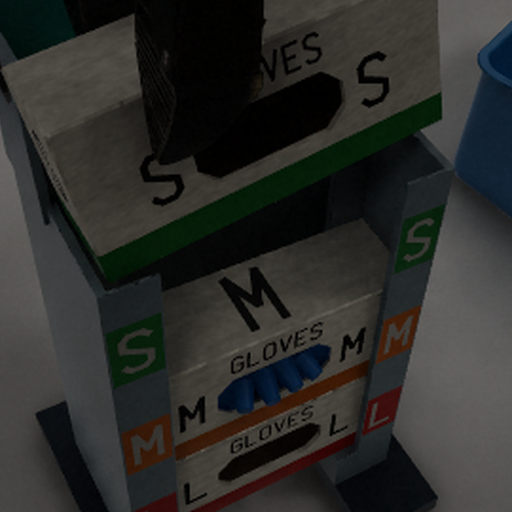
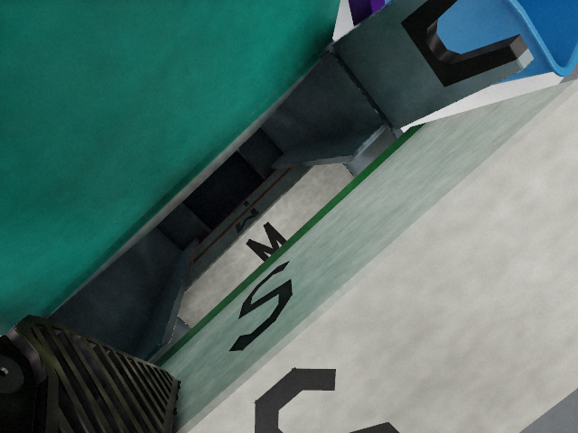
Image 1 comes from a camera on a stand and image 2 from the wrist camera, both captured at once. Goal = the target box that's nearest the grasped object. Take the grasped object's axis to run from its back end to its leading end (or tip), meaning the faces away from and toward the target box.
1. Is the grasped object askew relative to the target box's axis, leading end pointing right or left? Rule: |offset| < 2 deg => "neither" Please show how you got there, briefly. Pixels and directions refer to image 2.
Leading end at [309, 295]
50 mm back along its center line: [327, 384]
If it were straight, that would be at [368, 375]
The difference has a component of 40.0 px left
At about 4.06 px/mm, that's 40.0 / 4.06 = 9.9 mm
Its back end leans asin(9.9 / 50) = 11° that way, so its leading end points right
=> right
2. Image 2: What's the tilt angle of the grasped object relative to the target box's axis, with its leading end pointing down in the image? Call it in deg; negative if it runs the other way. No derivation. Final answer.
-2
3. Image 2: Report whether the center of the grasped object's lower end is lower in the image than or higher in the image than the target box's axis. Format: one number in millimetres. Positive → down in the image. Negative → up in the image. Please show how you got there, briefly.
Leading end at [309, 295], target box at [274, 250]
Gap along the axis ≈ 77.2 mm
Pushed straight on, it lands at [274, 249]
Its miss has a component of 1.2 px up in the image
Scale that way ≈ 1.56 px/mm
Offset = 1.2 / 1.56 = 0.8 mm
=> -0.8
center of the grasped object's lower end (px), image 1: [259, 166]
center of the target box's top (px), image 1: [254, 298]
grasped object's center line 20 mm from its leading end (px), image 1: [249, 124]
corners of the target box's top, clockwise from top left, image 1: [79, 320], [362, 215], [414, 278], [122, 399]
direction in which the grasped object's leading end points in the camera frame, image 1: [0.10, 0.67, 0.73]
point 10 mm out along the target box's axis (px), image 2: [277, 254]
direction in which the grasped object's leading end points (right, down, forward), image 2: [-0.02, -0.17, 0.99]
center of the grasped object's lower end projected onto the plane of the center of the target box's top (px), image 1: [254, 296]
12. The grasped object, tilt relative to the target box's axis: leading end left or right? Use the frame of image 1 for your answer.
right
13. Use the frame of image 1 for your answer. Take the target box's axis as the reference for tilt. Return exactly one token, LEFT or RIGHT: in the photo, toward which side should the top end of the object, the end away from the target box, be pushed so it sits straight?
RIGHT
